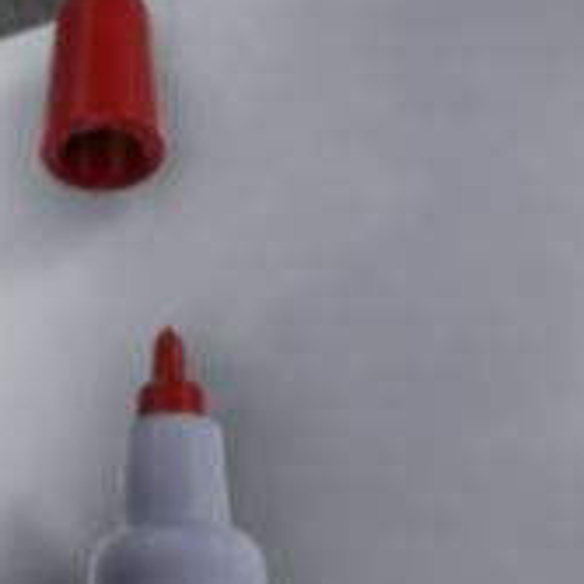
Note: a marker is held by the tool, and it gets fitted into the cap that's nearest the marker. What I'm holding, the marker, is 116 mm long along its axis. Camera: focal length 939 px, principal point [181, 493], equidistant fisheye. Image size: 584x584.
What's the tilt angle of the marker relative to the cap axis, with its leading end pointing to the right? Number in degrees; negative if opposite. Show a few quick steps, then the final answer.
Leading end at [167, 324]
20 mm back along its center line: [174, 502]
If it were straight, that would be at [175, 502]
The difference has a component of 1.6 px to the left
At about 9.99 px/mm, that's 1.6 / 9.99 = 0.2 mm
Its rear end leans asin(0.2 / 20) = 1° that way, so its leading end points to the right
So: +1

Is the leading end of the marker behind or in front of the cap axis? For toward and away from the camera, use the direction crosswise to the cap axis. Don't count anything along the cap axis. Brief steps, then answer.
Leading end at [167, 324], cap at [102, 158]
Gap along the axis ≈ 28.3 mm
Pushed straight in, it lands at [159, 123]
Its miss has a component of 33.0 px toward the viewer
Scale that way ≈ 4.94 px/mm
Offset = 33.0 / 4.94 = 6.7 mm
So: in front

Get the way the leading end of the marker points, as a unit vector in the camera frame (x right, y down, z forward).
[-0.04, -0.95, 0.30]

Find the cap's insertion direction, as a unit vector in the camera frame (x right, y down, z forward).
[-0.04, -0.95, 0.30]

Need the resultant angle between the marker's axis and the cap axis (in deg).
0°
